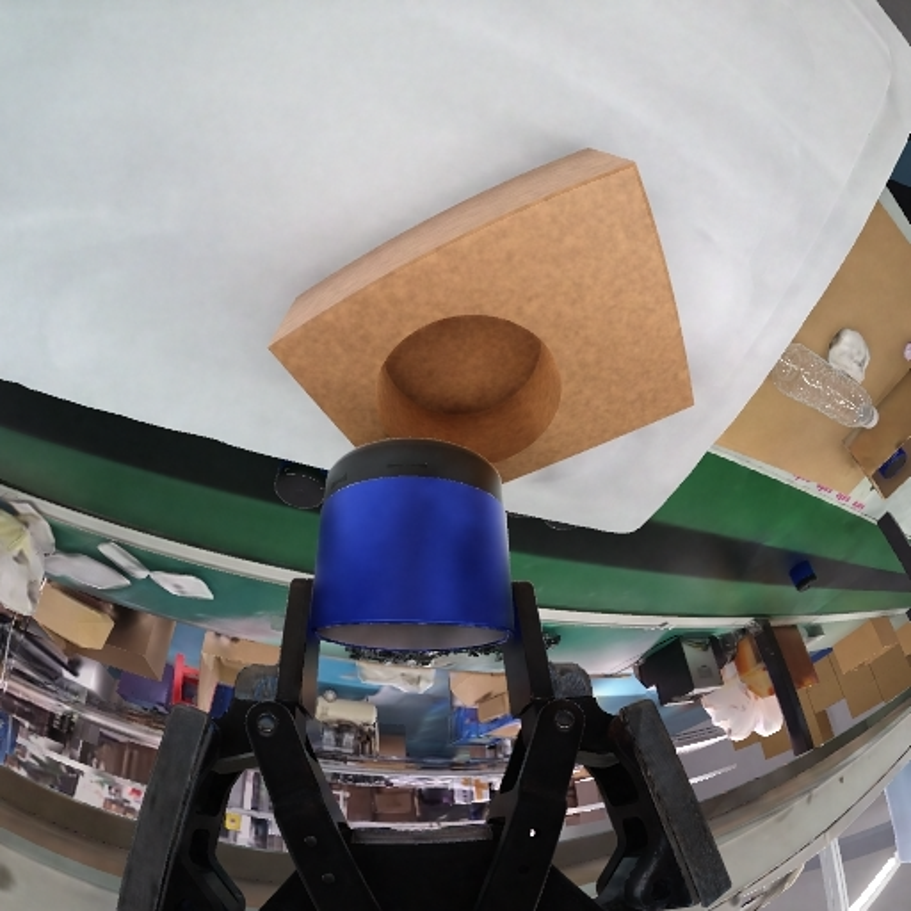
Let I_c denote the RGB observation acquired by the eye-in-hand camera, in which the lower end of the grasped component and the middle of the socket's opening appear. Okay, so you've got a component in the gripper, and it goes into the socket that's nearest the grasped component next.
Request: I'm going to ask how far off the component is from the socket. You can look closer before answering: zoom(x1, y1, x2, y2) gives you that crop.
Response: zoom(150, 190, 700, 740)
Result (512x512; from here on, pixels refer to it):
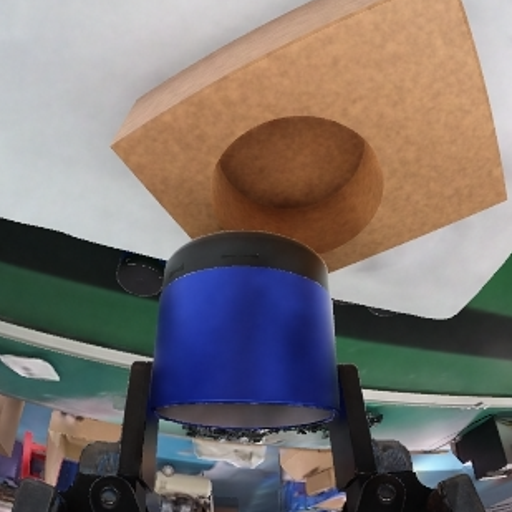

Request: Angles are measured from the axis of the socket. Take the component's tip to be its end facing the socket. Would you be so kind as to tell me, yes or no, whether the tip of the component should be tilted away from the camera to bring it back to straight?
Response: Yes

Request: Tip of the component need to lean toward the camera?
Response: No

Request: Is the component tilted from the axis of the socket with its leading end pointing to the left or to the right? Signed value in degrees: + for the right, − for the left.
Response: 2.2

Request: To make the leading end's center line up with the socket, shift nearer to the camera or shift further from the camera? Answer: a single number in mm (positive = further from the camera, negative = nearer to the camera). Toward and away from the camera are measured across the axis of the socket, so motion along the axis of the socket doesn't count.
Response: -21.0

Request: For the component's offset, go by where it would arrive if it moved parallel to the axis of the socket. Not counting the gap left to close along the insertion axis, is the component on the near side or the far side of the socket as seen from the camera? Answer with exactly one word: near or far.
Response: far

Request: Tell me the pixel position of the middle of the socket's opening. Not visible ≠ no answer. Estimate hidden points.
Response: (297, 195)

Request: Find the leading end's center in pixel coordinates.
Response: (246, 268)

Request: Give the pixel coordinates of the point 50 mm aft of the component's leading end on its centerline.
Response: (244, 407)

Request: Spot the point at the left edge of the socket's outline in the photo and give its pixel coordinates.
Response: (210, 201)

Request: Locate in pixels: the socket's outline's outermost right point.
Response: (383, 192)

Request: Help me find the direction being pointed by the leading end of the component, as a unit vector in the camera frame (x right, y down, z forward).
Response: [-0.03, -0.85, 0.53]

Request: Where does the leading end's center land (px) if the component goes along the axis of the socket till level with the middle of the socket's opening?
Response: (246, 242)

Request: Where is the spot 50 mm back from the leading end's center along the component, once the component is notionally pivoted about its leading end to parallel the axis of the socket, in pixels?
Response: (246, 393)
